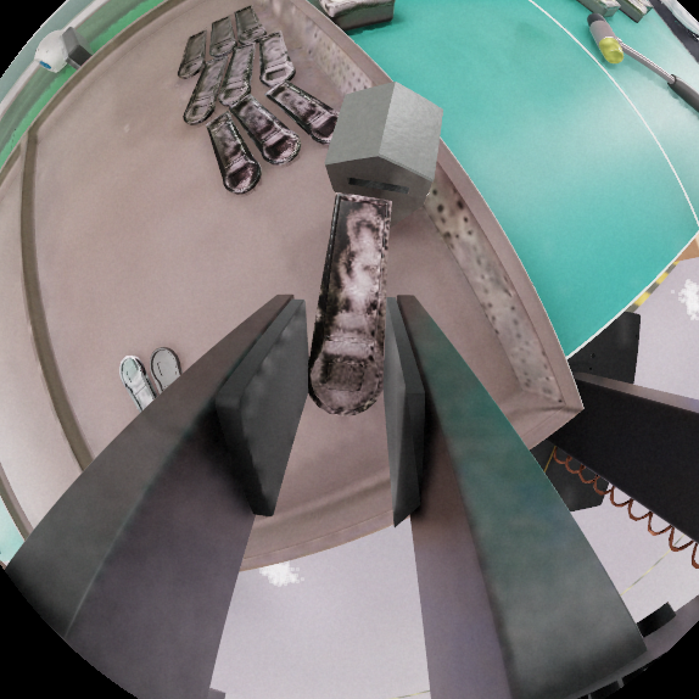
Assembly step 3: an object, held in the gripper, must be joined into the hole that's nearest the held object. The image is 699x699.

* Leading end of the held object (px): (363, 197)
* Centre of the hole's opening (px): (378, 185)
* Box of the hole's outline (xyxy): [347, 177, 409, 194]
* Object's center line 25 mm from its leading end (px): (353, 292)
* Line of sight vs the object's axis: 68 deg
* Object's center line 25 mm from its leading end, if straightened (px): (344, 291)
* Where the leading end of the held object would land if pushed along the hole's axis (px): (367, 182)
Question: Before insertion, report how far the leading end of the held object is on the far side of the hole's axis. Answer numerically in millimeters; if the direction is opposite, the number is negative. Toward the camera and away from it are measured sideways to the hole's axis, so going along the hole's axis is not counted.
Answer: -1
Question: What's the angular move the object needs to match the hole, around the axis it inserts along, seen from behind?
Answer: 12 degrees counterclockwise
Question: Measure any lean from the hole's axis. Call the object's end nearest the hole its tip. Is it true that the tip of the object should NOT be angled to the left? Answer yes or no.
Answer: yes
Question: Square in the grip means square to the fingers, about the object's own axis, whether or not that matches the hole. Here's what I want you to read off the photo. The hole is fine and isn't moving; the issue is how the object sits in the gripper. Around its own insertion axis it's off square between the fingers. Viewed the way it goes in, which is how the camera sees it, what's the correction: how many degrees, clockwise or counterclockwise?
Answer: 10 degrees counterclockwise
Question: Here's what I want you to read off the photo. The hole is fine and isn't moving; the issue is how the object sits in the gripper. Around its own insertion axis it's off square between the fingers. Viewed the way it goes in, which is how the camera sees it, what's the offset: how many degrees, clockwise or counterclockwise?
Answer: 10 degrees clockwise
